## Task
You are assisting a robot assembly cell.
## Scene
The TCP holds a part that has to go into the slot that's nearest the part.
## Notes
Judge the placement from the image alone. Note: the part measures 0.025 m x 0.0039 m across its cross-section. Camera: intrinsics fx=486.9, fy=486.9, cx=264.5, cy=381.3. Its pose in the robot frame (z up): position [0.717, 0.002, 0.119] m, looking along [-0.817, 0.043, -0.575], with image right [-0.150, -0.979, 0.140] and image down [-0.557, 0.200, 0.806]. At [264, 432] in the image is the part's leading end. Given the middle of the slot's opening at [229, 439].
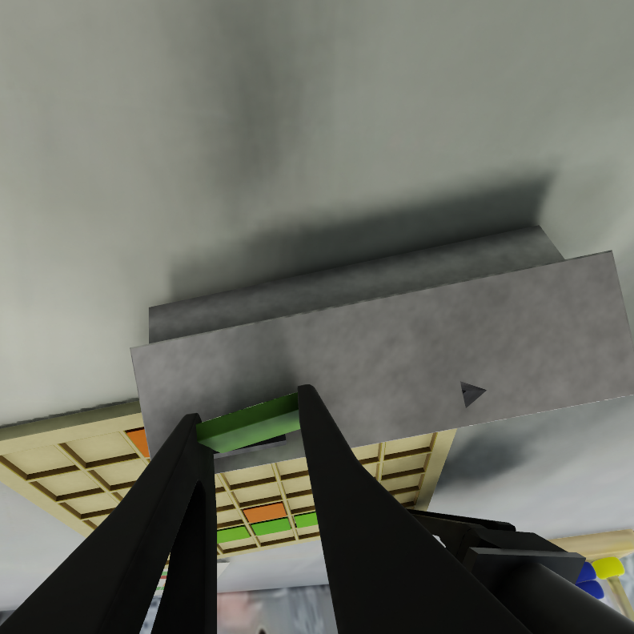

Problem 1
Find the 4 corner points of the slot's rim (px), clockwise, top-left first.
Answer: [173, 434], [281, 413], [287, 444], [179, 465]

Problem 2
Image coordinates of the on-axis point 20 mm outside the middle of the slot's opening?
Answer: [219, 446]

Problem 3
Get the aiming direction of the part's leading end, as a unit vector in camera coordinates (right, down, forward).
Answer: [0.14, 0.24, 0.96]

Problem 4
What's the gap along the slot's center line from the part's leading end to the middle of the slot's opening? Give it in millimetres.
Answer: Unclear from nearly end-on: probably 0 to 10 mm. A look from the side would settle it.

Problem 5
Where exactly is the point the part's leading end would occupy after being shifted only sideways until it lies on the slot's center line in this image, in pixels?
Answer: [229, 440]

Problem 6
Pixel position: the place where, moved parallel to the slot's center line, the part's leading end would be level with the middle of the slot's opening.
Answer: [264, 432]

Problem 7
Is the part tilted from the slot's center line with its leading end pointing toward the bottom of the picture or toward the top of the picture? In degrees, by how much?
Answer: Down, 12°

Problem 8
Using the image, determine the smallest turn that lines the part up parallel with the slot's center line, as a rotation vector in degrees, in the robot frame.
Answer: [2, -13, -2]

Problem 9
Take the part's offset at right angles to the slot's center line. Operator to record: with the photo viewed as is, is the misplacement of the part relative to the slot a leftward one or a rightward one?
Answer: Rightward

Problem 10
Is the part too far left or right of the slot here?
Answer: right

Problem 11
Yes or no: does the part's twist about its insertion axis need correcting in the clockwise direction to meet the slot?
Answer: Yes

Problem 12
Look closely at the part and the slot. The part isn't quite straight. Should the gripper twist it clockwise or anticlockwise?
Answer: clockwise

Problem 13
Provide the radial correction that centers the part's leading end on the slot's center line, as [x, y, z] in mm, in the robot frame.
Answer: [0.0, 9.6, 0.1]

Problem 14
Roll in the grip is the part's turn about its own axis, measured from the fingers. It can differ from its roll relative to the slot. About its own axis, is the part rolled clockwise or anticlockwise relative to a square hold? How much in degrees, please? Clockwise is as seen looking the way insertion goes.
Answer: Anticlockwise, 9°

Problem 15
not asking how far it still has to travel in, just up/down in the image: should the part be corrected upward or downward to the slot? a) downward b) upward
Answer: a

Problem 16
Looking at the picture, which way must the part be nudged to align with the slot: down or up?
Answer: Down

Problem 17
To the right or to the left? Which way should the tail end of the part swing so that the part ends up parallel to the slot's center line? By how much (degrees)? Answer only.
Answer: Right, 5°

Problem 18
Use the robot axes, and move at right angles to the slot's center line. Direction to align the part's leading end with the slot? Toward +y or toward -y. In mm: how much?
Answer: +y, 9.6 mm

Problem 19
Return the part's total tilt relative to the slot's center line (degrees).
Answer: 13°
